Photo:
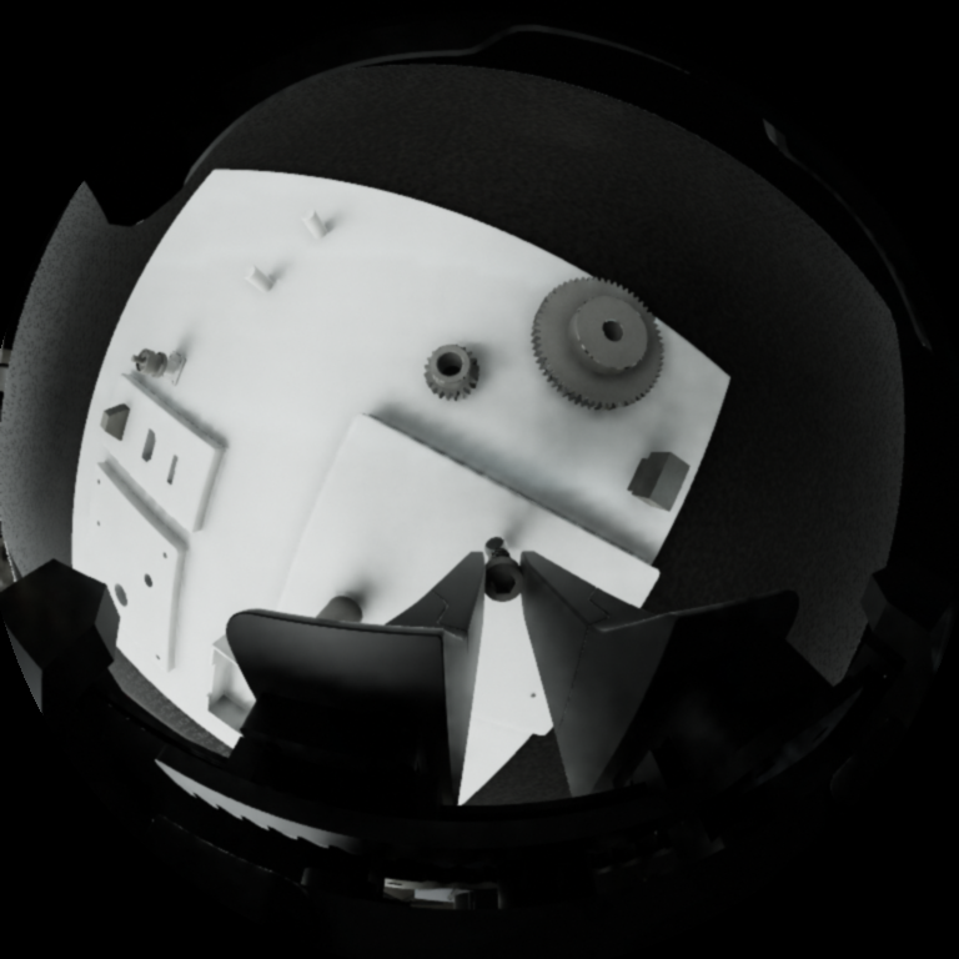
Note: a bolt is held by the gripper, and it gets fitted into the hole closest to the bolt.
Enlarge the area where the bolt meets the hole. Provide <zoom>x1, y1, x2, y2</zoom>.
<zoom>420, 500, 550, 630</zoom>
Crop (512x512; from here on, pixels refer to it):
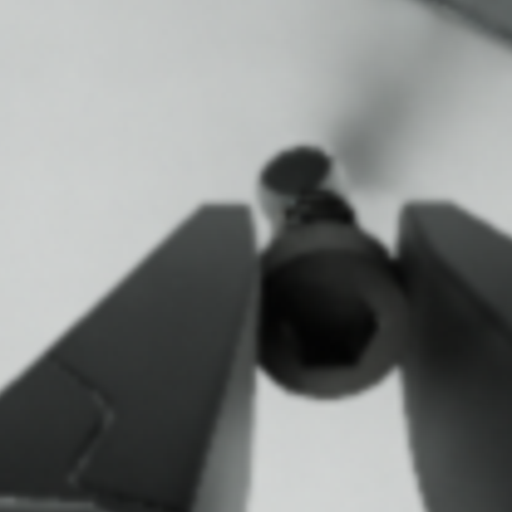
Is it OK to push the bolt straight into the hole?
Not yet. Swing the bolt's tail end 2° right and 2° away from the camera, pivoting on its leading end. Shift the bolt 1.9 mm toward the camera. Then slide it straight in.
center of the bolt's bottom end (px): (314, 227)
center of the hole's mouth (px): (302, 190)
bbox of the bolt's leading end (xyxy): [272, 187, 357, 267]
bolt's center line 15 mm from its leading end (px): (321, 274)
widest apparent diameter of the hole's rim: 89 px
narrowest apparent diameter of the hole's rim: 83 px
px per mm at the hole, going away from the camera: 9.4
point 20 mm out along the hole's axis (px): (321, 250)
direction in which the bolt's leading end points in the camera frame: [0.02, -0.05, 1.00]
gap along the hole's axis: 7.4 mm
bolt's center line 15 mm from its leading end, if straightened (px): (330, 278)
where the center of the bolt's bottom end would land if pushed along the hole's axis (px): (308, 206)
